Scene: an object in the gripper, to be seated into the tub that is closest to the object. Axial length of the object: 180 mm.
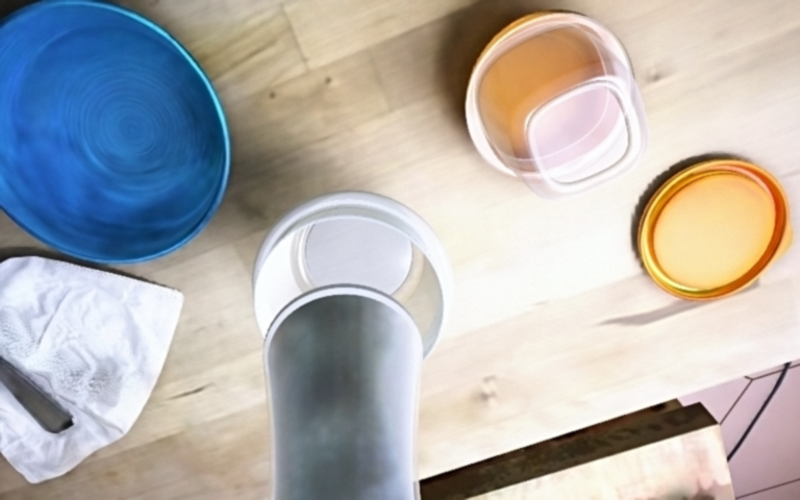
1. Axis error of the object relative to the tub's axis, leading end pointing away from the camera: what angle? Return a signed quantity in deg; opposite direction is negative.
-2
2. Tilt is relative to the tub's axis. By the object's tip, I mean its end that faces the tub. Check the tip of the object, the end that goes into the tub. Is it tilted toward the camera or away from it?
Toward the camera
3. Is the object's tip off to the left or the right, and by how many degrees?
The left, 5°
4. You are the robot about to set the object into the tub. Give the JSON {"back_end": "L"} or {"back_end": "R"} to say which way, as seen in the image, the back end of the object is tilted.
{"back_end": "R"}
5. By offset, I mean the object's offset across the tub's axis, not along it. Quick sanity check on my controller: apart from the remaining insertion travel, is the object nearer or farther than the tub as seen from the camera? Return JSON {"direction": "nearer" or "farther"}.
{"direction": "farther"}
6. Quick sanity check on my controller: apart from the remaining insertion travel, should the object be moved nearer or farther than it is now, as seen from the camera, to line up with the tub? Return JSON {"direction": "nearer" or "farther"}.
{"direction": "nearer"}
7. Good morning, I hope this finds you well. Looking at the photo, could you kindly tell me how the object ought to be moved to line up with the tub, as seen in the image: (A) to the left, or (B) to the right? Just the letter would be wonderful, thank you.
A
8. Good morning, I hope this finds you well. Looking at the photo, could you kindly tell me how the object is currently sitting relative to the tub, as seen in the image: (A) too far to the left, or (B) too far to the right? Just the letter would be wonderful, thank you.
B
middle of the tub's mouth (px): (349, 308)
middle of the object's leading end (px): (343, 353)
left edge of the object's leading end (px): (263, 345)
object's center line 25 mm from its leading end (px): (344, 392)
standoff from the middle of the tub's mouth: 31 mm
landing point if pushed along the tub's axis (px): (349, 318)
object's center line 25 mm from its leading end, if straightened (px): (338, 389)
